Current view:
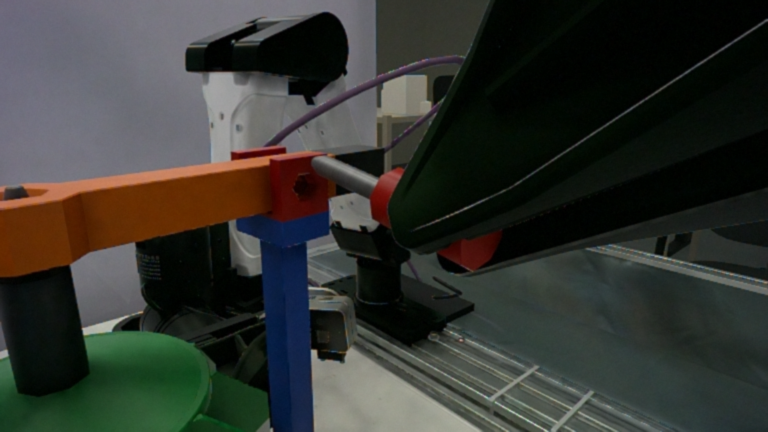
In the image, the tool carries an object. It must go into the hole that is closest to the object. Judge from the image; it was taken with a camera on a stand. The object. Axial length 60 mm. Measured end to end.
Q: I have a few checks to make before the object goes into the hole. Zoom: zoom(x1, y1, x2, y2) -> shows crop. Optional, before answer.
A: zoom(260, 100, 400, 240)
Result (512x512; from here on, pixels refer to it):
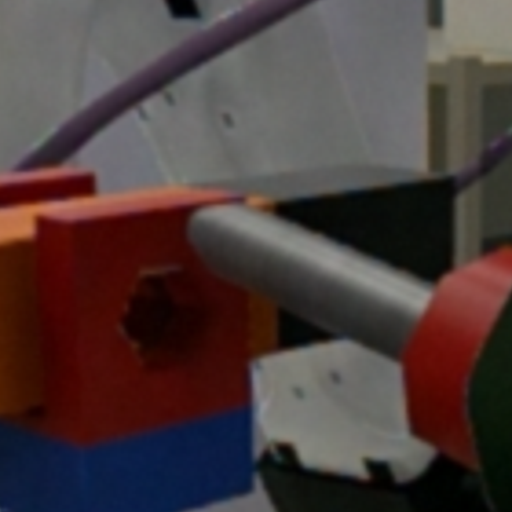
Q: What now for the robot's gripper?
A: Swing the object's rear end 9° up in the image, pivoting on its leading end. Shift the object 7.7 mm down in the image and 1.3 mm away from the camera. Then slide it straight in.
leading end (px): (203, 226)
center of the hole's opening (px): (167, 317)
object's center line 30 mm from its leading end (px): (460, 344)
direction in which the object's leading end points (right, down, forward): [-0.67, -0.34, 0.66]
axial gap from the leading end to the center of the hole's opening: 3.7 mm
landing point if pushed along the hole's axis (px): (173, 221)
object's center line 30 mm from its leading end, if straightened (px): (488, 277)
